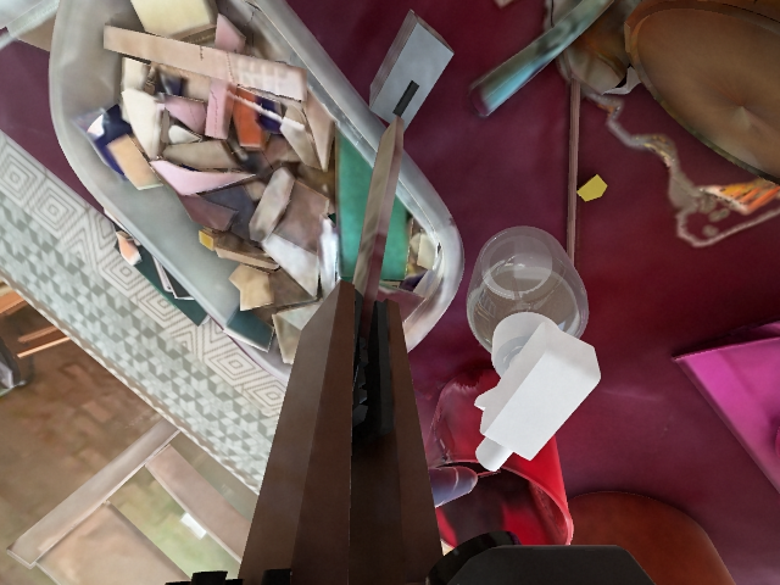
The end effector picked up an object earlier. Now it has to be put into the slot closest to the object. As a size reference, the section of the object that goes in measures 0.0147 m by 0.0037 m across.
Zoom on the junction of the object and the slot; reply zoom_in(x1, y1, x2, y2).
zoom_in(270, 30, 480, 240)
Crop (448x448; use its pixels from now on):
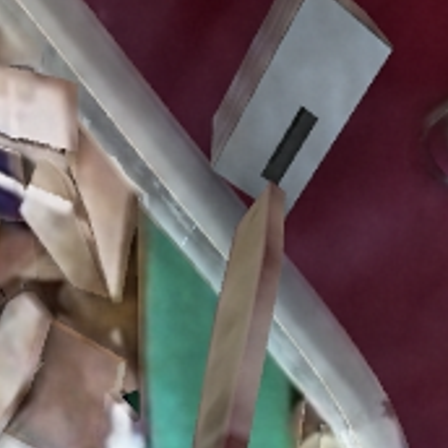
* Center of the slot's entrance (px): (288, 147)
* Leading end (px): (260, 209)
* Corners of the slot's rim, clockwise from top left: (301, 105), (318, 118), (276, 187), (260, 175)
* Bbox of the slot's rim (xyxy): [260, 105, 318, 187]
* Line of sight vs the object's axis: 32°
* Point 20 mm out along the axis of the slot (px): (295, 180)
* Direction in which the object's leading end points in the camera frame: [0.11, -0.84, 0.53]
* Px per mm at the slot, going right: 4.8
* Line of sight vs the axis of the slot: 16°
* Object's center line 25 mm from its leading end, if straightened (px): (265, 260)
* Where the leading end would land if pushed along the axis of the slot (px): (258, 187)
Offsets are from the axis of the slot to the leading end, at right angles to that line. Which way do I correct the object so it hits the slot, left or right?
right
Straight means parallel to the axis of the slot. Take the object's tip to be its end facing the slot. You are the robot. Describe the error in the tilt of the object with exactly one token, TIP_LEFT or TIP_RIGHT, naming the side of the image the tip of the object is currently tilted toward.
TIP_RIGHT
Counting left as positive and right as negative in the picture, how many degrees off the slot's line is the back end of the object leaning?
10°
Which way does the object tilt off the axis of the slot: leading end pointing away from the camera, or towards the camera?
Towards
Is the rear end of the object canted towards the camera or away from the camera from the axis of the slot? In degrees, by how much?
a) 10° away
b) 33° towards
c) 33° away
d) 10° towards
a
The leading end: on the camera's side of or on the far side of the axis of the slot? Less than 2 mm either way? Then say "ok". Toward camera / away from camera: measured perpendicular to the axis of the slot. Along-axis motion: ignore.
Far side
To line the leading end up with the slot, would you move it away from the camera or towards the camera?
Towards
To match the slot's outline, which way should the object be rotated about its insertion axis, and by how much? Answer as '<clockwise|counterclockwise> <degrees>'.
counterclockwise 3
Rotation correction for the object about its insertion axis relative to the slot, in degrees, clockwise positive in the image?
-3
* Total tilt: 14°
